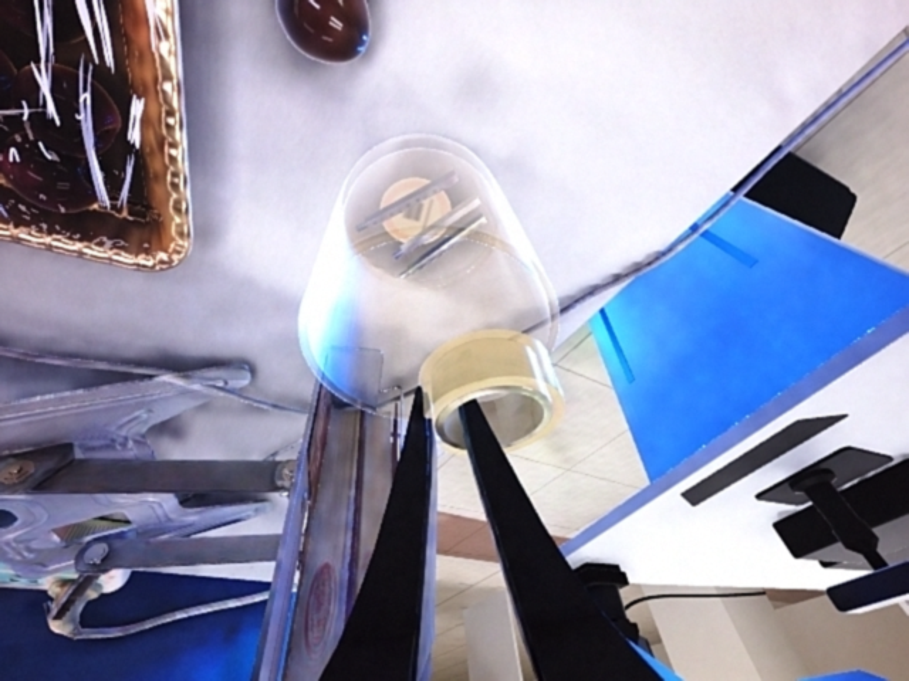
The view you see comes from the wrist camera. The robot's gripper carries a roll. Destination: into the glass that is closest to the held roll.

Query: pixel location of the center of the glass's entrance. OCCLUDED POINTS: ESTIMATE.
(432,344)

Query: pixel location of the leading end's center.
(483,375)

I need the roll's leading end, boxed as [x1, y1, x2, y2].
[418, 328, 548, 412]

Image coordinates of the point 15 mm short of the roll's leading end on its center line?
(492,415)

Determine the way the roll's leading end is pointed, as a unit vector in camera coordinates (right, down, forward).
[-0.12, -0.72, 0.69]

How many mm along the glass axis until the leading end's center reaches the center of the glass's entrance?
7 mm

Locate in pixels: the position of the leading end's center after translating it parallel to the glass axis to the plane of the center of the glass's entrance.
(480,359)

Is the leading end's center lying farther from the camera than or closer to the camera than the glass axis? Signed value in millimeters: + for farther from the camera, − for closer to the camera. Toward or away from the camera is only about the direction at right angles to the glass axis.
10

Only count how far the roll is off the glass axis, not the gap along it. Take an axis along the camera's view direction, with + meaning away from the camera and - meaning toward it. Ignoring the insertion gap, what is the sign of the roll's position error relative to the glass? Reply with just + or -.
+

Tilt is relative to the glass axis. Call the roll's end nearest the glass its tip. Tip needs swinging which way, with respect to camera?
Away from the camera.

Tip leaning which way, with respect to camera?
Toward the camera.

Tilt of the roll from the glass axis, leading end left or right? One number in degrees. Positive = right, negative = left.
-1
